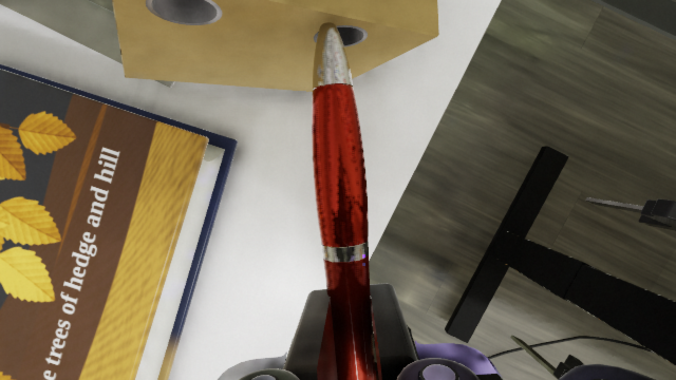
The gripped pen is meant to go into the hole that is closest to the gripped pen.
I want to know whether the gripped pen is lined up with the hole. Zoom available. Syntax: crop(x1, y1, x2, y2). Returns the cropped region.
crop(180, 0, 430, 250)
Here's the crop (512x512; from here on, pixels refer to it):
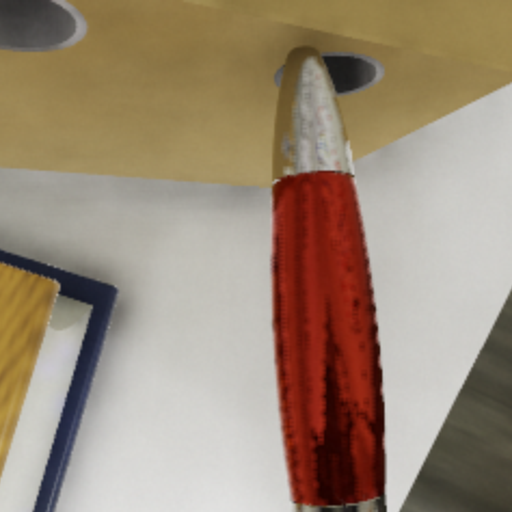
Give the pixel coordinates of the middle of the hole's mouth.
(329, 76)
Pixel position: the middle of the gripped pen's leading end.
(303, 51)
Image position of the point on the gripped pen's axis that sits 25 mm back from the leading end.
(320, 265)
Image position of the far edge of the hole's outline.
(329, 94)
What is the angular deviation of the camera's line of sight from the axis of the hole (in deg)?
69
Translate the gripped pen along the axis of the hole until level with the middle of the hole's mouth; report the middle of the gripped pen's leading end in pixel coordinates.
(303, 46)
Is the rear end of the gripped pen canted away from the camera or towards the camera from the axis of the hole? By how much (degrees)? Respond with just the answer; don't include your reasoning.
1° away
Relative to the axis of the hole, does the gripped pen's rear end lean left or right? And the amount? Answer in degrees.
1° right
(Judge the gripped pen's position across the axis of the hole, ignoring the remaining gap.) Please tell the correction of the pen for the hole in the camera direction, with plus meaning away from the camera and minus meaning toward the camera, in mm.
+9.3 mm
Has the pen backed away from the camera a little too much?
No
